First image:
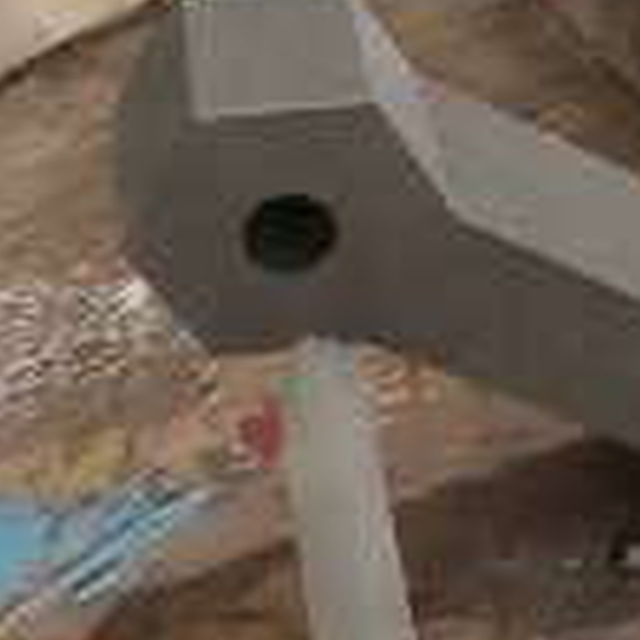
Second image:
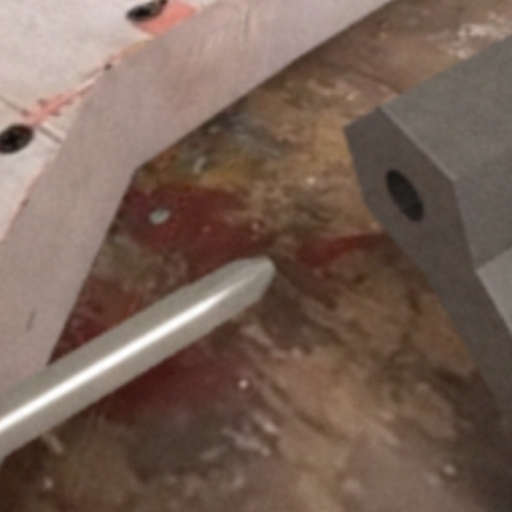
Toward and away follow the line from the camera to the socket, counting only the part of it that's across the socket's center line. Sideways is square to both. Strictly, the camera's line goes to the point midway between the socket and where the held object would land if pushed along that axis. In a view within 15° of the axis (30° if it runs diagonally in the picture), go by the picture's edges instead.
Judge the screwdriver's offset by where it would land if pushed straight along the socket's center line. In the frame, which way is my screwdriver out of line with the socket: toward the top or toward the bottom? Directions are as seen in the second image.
top

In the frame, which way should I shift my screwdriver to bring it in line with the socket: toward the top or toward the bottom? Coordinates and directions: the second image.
bottom

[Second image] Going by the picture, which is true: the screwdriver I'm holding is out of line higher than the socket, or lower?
higher

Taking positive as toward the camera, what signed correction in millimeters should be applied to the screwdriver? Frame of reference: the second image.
-2.4 mm

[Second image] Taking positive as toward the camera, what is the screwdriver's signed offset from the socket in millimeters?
+2.4 mm
